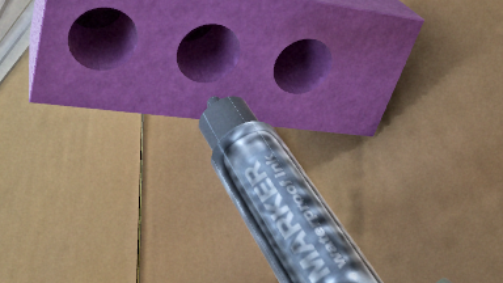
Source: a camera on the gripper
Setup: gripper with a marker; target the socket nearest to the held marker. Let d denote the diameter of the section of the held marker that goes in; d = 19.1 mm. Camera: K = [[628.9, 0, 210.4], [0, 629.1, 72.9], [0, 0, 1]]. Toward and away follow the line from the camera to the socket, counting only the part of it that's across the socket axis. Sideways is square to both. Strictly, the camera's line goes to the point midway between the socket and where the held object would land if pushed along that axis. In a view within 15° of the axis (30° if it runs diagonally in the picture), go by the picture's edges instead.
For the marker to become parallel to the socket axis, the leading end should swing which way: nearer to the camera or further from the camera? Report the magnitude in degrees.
Further, 17.5°

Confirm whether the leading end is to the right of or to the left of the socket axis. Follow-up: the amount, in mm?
Left, 5.3 mm

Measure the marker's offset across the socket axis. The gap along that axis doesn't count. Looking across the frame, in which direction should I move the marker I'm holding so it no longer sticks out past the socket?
To the right.

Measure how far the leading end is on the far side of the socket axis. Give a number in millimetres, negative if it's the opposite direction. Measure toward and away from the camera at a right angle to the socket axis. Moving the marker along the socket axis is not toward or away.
-3.1

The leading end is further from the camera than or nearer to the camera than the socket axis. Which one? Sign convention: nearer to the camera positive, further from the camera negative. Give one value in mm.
3.1

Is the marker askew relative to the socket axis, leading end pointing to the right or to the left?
Left

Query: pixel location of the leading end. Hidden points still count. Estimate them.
(211, 98)

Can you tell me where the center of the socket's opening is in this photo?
(208, 54)

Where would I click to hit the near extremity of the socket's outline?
(195, 27)

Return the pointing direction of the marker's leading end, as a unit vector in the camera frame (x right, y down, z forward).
[-0.43, -0.64, 0.64]

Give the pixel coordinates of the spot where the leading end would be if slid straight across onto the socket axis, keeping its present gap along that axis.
(232, 98)

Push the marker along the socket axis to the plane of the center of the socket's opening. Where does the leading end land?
(190, 53)
